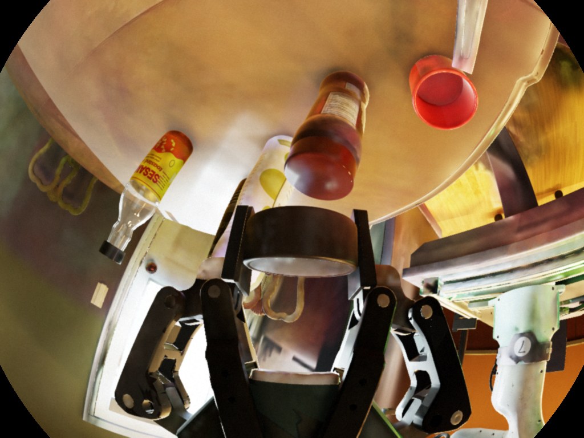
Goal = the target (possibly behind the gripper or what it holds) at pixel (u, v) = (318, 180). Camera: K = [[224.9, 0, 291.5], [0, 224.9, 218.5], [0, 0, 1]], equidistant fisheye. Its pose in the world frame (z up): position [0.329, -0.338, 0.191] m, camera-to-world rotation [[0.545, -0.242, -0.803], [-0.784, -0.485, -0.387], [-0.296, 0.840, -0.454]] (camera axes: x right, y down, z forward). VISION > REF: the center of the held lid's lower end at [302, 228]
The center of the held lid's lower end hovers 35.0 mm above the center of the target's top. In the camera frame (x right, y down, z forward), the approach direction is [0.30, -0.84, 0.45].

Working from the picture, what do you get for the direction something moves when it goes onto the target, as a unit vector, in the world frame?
[0.00, 0.00, -1.00]

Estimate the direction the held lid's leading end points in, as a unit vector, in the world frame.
[-0.05, 0.26, -0.96]

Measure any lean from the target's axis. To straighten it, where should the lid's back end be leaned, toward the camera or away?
It should be leaned toward the camera.

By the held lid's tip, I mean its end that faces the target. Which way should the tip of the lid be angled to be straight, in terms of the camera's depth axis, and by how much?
Away from the camera, 5°

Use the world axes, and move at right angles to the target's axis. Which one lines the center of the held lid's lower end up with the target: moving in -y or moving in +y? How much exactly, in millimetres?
4 mm -y

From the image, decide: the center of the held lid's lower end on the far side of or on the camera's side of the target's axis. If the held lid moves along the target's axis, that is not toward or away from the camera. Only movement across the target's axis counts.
camera's side

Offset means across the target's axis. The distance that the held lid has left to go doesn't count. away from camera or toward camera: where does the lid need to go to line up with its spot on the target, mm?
away from camera, 7 mm

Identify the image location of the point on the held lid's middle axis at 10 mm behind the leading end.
[301, 250]

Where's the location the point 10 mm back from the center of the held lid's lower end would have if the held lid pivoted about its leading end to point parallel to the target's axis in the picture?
[295, 248]

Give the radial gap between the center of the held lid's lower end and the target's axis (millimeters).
7
